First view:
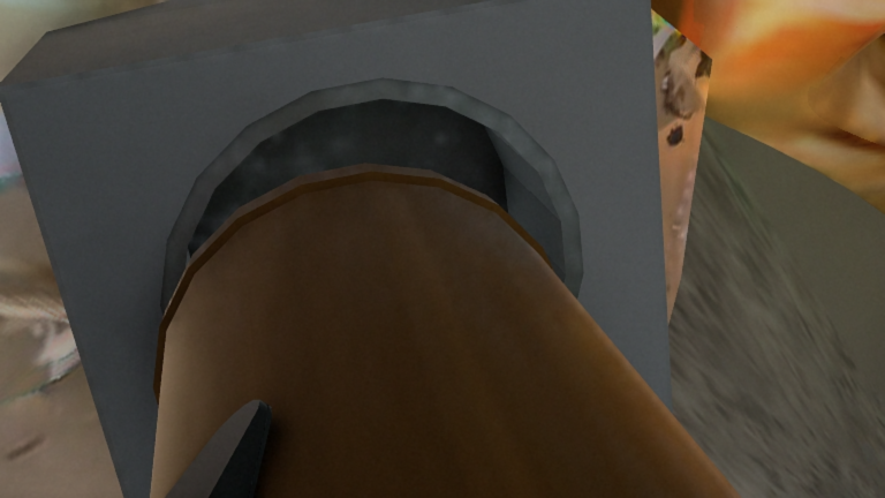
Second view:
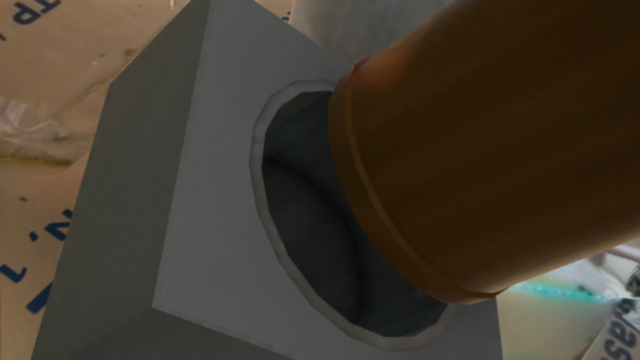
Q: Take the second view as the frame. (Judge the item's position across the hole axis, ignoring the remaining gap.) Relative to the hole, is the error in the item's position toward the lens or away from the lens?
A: Away from the lens

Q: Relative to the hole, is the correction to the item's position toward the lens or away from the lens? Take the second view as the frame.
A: Toward the lens
